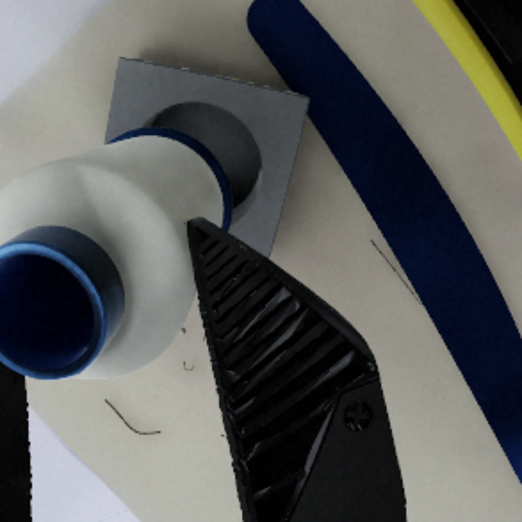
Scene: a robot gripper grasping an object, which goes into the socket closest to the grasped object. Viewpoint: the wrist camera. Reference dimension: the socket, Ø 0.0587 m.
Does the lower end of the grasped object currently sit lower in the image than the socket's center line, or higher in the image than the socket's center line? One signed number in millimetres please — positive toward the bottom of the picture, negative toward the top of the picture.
7.3
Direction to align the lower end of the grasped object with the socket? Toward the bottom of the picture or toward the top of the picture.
up
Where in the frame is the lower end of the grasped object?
(156, 203)
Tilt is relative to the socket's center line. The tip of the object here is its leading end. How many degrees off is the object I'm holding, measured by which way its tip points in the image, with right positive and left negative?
2°
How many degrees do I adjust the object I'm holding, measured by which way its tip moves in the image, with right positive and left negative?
-2°
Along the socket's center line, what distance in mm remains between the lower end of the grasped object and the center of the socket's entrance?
Hard to tell when looking along the axis: probably 20 to 45 mm. A look from the side would settle it.
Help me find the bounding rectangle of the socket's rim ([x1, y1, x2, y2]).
[128, 102, 262, 235]
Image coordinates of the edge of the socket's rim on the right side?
(262, 174)
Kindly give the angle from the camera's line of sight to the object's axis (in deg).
16 degrees
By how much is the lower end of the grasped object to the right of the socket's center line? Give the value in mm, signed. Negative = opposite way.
-10.7
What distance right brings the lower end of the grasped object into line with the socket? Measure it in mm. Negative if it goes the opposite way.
10.7
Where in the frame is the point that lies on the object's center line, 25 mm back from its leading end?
(140, 217)
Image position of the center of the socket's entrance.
(194, 170)
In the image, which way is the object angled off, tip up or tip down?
Tip down
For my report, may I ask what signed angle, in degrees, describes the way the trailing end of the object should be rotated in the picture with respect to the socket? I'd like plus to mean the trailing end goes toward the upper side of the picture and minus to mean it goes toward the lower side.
-3°
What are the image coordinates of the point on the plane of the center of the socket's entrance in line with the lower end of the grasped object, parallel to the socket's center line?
(169, 184)
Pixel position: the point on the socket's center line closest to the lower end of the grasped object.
(185, 186)
